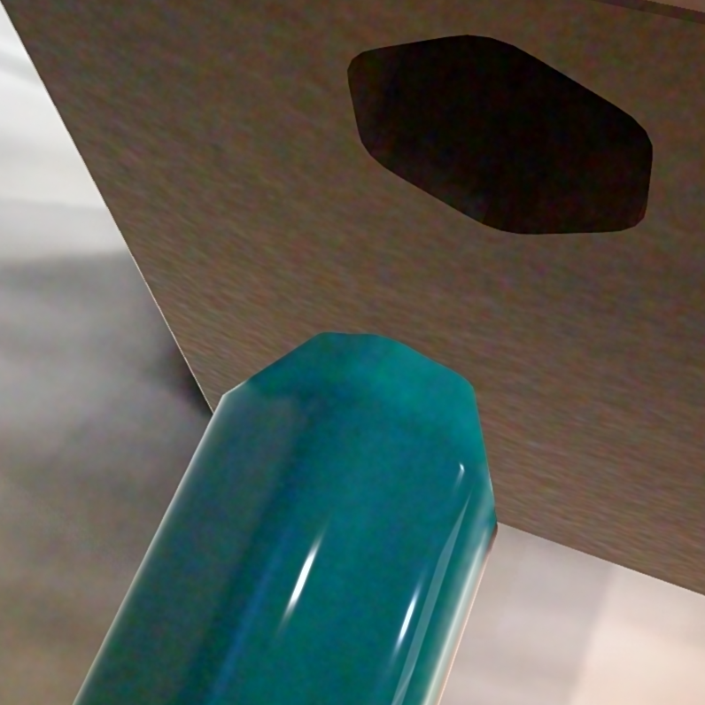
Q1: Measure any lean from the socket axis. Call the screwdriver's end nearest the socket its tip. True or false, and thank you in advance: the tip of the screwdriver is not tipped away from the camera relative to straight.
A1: True
